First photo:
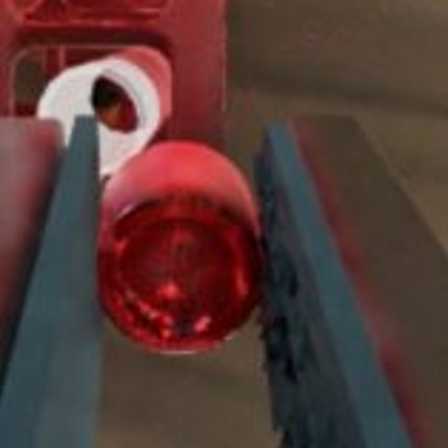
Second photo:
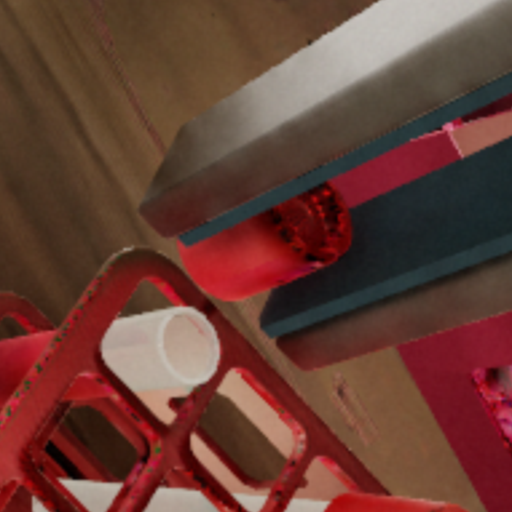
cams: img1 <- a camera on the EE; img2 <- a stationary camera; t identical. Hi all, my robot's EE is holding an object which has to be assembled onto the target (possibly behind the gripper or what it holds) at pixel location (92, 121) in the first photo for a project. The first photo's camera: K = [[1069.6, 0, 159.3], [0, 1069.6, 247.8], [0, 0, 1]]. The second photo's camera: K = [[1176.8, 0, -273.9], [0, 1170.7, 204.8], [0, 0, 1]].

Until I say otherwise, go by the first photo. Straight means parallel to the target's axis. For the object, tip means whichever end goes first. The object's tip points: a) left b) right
a
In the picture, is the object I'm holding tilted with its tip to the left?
Yes
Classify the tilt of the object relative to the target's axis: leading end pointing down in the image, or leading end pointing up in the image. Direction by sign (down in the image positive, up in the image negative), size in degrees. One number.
-8
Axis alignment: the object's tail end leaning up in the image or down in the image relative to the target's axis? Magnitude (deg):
8° down
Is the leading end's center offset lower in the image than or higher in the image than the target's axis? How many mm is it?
8.1 mm lower
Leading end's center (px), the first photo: (176, 215)
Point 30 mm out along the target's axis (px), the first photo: (39, 159)
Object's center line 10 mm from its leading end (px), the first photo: (178, 252)
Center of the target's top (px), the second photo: (189, 345)
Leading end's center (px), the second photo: (216, 251)
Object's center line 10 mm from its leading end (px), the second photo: (274, 227)
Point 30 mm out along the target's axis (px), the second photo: (373, 316)
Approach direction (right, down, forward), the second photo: [-0.37, 0.22, 0.90]
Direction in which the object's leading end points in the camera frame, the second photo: [-0.40, 0.35, 0.84]
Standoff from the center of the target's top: 8.0 mm
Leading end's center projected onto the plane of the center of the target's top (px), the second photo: (174, 262)
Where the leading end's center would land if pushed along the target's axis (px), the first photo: (180, 201)
